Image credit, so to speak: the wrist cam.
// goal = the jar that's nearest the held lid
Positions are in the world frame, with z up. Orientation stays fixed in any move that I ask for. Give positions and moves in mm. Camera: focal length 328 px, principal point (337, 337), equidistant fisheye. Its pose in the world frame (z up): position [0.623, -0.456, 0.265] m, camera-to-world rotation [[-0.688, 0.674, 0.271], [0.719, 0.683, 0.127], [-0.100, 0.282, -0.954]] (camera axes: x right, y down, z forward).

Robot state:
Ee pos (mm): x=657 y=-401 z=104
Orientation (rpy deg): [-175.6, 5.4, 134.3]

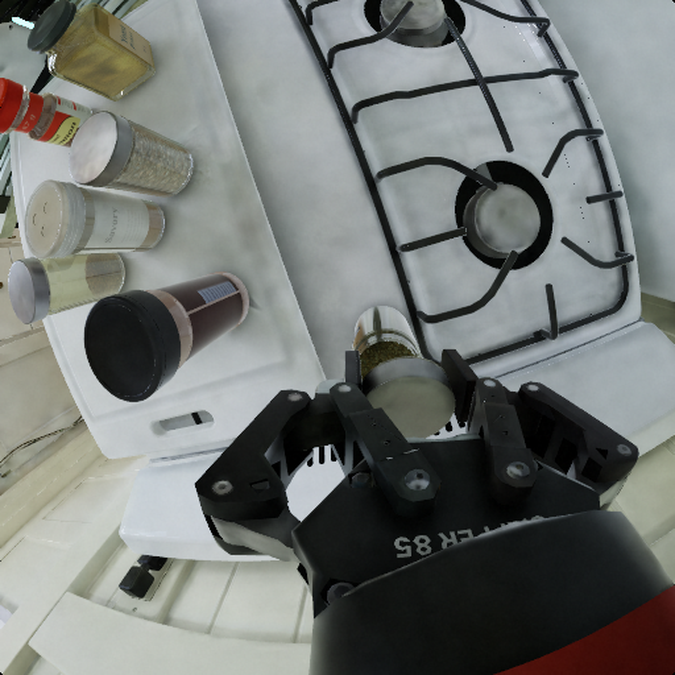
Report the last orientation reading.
[-175.6, 5.4, 134.3]
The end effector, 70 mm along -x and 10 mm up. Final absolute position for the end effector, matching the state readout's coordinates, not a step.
x=587 y=-401 z=114
